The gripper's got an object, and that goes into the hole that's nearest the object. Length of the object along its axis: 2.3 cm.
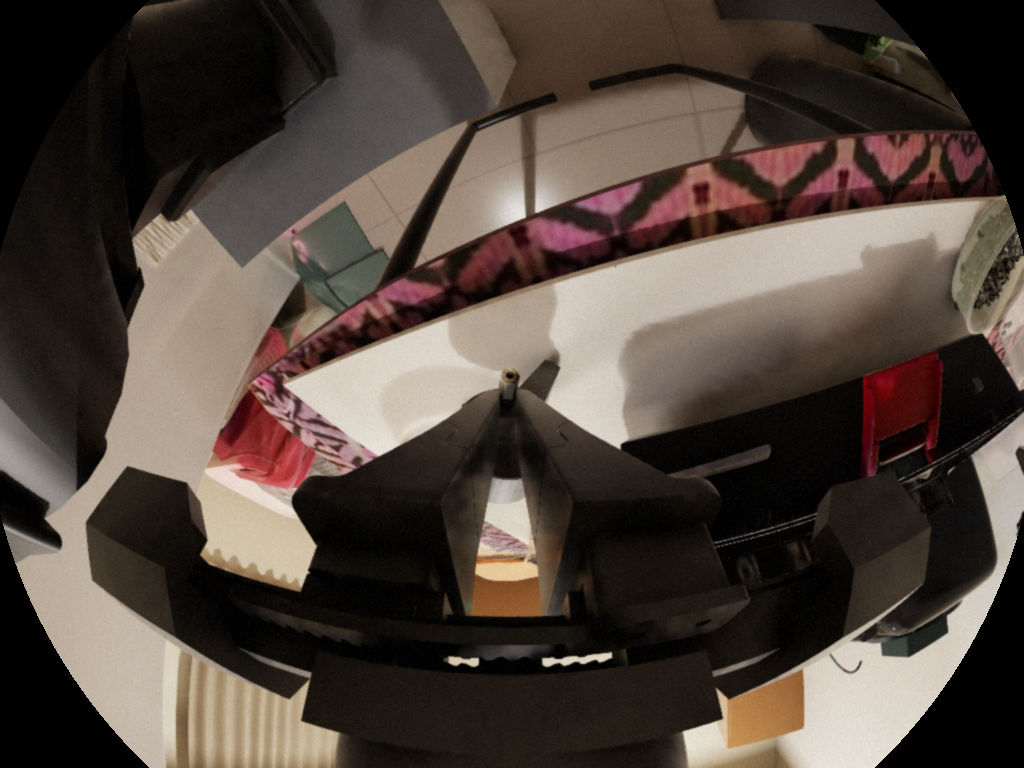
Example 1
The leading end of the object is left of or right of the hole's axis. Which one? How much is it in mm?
3 mm left

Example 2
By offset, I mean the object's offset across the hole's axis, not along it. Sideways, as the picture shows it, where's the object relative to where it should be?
Too far left

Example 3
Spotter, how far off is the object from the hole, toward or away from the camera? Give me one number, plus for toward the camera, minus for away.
-6 mm

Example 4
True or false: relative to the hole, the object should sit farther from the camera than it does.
False

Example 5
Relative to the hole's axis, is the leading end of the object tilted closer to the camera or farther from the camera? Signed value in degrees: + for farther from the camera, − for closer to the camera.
9

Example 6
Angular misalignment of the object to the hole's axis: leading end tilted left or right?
Right

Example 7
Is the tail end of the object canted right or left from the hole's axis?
Left

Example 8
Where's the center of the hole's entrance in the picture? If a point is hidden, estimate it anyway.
(507, 430)

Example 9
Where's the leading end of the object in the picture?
(505, 407)

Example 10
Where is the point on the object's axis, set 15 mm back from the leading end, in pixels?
(508, 387)

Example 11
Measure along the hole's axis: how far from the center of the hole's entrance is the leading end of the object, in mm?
6 mm

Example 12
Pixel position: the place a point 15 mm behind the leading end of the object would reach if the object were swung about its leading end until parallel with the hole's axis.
(511, 382)

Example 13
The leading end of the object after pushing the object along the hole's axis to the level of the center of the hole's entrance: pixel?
(503, 415)
